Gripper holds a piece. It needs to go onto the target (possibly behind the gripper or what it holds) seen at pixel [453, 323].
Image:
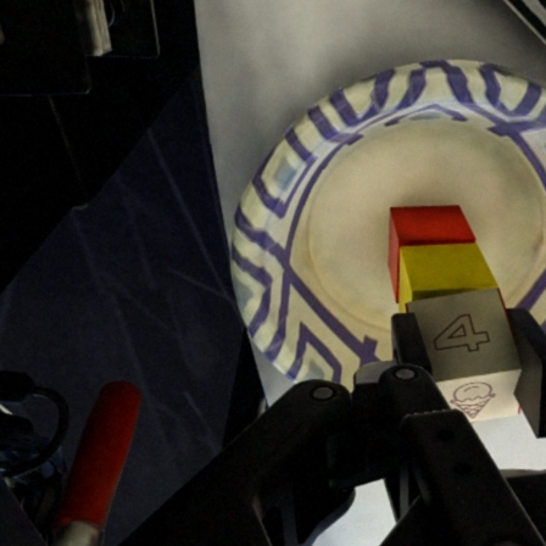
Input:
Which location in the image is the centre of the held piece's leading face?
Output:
(453, 320)
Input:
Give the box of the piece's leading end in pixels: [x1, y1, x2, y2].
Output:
[403, 286, 498, 350]
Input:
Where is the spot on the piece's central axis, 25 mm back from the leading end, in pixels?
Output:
(469, 388)
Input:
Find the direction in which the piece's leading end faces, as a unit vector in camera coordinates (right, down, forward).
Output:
[-0.10, -0.73, 0.68]
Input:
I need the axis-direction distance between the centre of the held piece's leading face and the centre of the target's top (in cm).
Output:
0.6 cm
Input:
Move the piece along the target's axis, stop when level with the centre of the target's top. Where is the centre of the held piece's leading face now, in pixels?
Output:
(449, 309)
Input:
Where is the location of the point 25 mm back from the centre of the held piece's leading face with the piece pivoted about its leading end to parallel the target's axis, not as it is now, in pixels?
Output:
(471, 373)
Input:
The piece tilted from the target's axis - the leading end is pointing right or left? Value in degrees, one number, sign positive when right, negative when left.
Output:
+4.8
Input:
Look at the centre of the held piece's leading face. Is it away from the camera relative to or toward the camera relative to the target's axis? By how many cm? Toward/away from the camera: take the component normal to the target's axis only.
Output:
Toward, 0.6 cm
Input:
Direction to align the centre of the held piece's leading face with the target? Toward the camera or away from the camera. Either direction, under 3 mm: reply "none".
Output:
Away
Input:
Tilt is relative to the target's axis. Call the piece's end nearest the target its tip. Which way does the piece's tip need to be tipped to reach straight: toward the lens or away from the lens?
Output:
Away from the lens, by 15.2°.
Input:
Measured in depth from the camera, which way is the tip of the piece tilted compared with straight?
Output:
Toward the camera
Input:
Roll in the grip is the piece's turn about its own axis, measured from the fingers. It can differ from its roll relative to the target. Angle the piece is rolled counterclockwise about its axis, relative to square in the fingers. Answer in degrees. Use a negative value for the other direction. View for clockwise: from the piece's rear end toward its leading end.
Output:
+8.4
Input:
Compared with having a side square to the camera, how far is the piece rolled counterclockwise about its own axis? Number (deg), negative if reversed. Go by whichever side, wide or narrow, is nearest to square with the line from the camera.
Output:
-5.4
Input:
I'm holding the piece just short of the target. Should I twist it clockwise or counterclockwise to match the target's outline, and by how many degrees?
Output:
Clockwise, 9.1 degrees.
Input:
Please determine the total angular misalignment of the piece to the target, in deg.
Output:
15.9°
